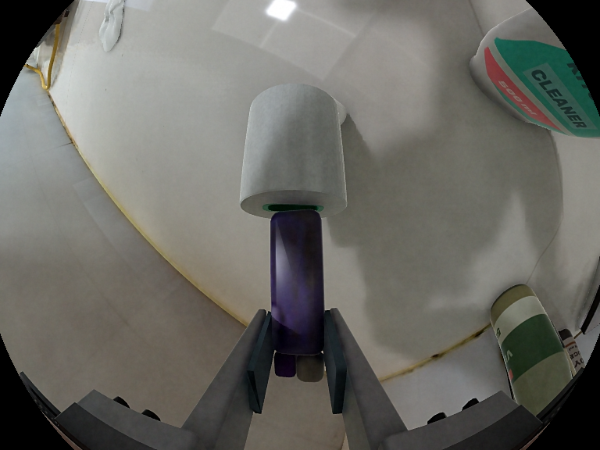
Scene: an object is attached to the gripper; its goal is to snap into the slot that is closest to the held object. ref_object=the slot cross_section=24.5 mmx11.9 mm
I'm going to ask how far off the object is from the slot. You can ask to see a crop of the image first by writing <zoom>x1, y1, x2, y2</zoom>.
<zoom>210, 150, 450, 390</zoom>
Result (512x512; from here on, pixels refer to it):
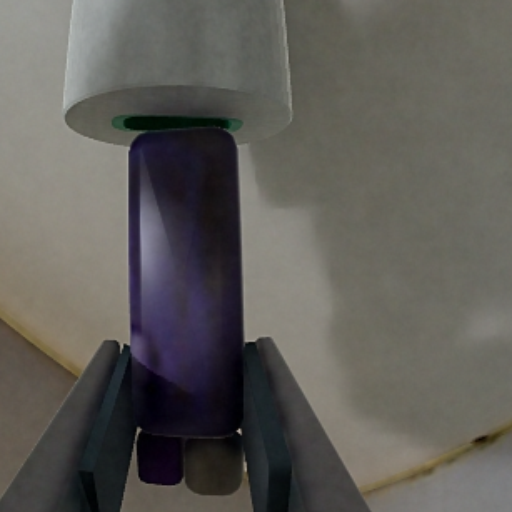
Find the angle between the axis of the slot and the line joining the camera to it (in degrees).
74 degrees
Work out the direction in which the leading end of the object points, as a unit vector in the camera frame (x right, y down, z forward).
[-0.02, -0.98, 0.21]
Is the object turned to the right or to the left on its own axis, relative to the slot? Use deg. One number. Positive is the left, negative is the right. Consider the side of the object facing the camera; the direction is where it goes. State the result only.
+18
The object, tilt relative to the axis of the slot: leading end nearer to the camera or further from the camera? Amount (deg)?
Further, 1 degree
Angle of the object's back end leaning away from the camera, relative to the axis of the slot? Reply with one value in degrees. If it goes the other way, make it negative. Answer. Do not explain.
-1
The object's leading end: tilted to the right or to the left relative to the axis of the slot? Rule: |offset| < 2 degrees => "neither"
neither
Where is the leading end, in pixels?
(183, 130)
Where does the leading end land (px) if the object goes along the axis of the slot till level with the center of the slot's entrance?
(183, 120)
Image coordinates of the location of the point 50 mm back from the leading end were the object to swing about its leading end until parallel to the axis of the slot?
(183, 363)
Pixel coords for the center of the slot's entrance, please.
(177, 124)
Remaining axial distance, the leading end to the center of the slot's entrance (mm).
2.2 mm
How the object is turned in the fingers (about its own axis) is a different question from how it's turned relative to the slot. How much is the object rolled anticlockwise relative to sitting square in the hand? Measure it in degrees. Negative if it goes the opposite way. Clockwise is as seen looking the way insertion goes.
+10
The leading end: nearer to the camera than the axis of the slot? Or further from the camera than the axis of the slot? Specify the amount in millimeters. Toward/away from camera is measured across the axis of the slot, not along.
Nearer, 3.5 mm
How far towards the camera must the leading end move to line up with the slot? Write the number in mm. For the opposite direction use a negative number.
-3.5
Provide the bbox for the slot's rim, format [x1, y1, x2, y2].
[122, 116, 231, 132]
